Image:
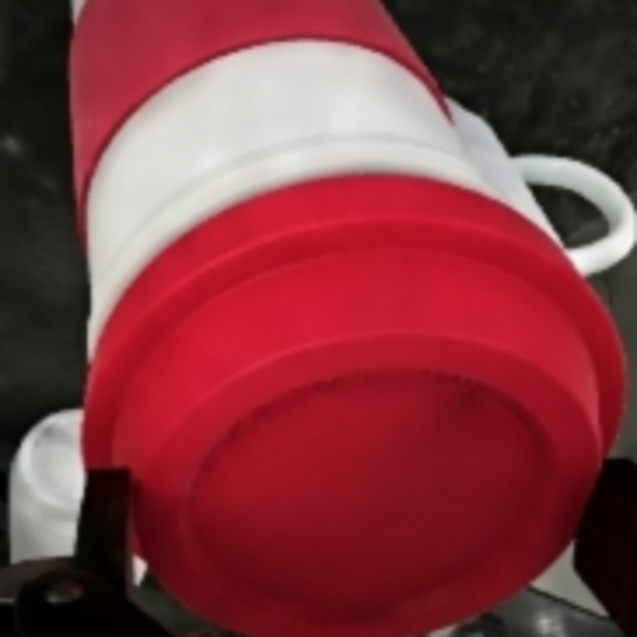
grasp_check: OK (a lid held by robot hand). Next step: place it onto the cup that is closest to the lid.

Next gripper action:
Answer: Tilt the lid's rear end 3.5 degrees right and 13.6 degrees farther from the camera, pivoting on its leading end. Move the lid 1 mm left and 2 mm farther from the camera. Then push it straight on.
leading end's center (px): x=339, y=399
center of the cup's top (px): x=314, y=343
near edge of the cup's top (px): x=261, y=183
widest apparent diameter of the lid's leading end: 513 px
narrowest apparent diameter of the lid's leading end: 378 px
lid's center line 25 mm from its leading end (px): x=362, y=497
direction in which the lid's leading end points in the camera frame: [-0.04, -0.66, 0.75]
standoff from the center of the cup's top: 16 mm
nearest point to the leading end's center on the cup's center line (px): x=335, y=407
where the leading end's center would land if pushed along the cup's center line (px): x=317, y=335
